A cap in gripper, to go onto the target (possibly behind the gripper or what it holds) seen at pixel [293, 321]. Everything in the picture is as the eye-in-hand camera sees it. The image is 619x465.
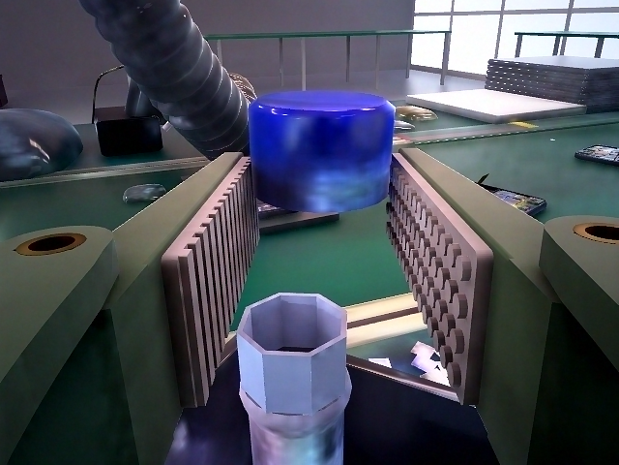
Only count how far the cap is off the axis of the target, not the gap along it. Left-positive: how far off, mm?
-7 mm
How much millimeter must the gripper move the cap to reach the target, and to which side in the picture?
7 mm to the left
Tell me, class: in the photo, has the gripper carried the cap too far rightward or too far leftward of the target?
It has carried it too far rightward.
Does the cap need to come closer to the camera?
Yes.
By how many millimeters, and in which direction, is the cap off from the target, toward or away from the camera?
13 mm away from the camera
